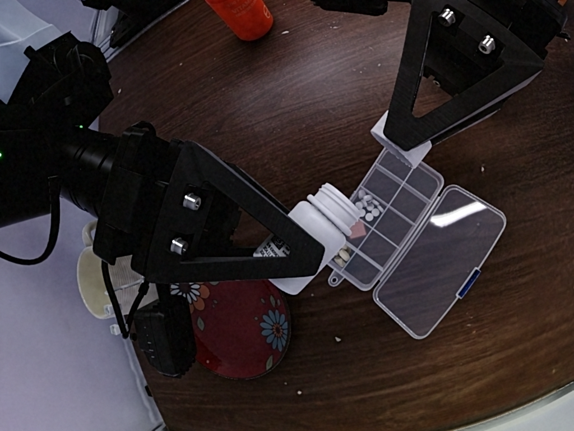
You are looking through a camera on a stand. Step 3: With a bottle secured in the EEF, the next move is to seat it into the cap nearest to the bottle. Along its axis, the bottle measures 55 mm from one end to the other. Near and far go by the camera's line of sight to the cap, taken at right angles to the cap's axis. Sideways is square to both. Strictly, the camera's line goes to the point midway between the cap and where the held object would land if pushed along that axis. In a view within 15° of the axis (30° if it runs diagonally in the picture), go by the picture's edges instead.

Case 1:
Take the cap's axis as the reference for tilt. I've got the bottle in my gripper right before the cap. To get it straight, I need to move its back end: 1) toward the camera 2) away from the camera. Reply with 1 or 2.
2
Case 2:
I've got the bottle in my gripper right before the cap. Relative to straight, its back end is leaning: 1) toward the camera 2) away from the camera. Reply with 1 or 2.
1
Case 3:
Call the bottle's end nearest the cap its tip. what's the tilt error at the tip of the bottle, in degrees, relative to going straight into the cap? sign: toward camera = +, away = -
-13°
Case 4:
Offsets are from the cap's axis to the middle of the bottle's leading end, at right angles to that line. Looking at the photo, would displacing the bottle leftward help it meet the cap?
No
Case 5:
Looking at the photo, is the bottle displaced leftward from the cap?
Yes
